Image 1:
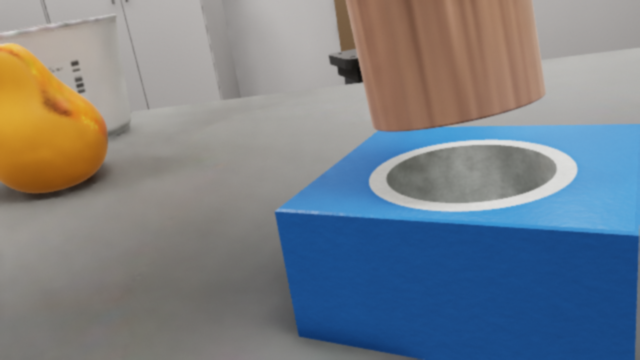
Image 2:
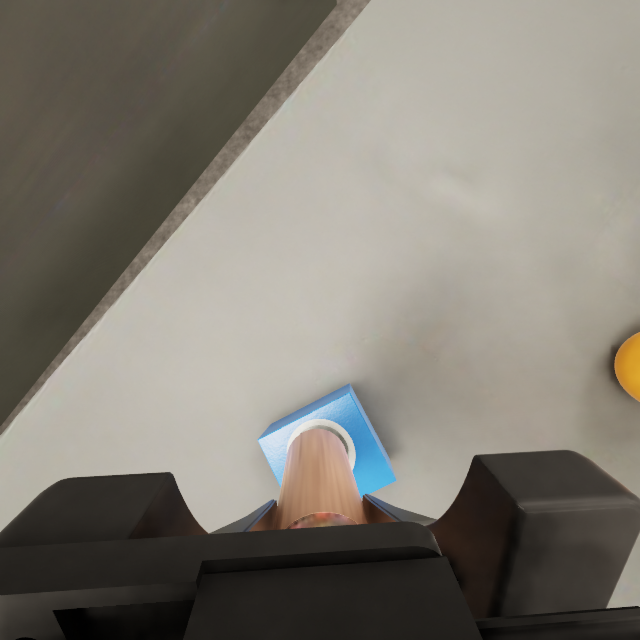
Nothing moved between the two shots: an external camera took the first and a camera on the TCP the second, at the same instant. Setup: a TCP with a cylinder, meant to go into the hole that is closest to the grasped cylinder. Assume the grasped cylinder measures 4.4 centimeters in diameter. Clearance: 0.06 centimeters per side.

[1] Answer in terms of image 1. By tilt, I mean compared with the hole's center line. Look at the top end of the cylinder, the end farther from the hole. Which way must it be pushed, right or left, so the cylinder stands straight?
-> Right
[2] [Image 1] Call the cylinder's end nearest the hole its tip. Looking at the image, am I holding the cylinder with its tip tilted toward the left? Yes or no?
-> No
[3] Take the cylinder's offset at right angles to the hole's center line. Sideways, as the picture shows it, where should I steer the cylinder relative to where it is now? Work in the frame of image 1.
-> Further right
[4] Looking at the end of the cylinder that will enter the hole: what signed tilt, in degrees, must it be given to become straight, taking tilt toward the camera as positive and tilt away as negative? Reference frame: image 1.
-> -6°
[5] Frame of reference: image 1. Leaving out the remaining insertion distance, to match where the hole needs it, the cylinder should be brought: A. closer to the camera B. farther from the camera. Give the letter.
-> B
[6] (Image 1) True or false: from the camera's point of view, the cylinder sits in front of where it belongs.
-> True
